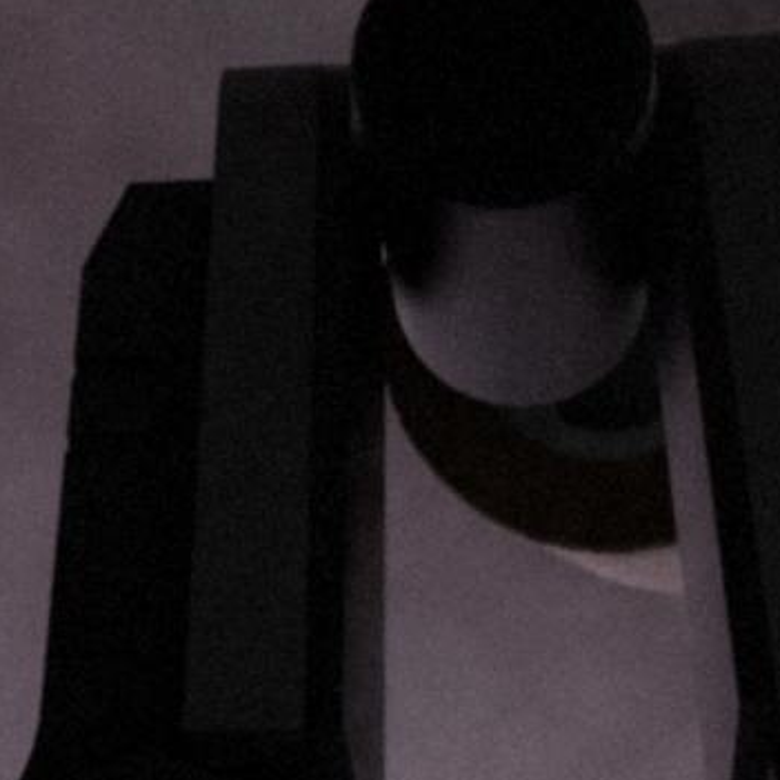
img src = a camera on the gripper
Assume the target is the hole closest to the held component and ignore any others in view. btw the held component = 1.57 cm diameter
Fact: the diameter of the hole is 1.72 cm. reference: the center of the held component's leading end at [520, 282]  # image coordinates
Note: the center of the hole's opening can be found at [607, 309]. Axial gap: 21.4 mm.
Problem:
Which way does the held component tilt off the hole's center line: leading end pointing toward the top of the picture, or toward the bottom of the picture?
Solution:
Down
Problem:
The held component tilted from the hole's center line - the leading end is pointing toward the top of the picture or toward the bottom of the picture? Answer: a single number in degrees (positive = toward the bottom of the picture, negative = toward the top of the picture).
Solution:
2
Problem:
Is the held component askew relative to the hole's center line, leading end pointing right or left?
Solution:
Left
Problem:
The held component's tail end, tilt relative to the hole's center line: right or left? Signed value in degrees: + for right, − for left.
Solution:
9
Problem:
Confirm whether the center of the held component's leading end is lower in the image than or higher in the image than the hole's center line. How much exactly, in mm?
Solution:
2.1 mm lower
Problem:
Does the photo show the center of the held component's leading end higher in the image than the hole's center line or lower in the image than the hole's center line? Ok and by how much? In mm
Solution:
2.1 mm lower
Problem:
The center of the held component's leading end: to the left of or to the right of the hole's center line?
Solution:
Left
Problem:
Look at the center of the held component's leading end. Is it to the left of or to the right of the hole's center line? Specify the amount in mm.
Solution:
2.4 mm left
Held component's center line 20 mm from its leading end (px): [512, 196]
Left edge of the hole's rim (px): [488, 314]
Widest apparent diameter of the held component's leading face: 253 px
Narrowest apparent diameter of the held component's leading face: 245 px
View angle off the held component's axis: 13°
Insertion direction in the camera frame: [0.24, 0.24, 0.94]
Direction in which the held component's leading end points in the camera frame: [0.08, 0.28, 0.96]
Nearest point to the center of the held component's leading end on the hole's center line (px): [556, 246]
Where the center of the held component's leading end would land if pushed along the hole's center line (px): [575, 340]
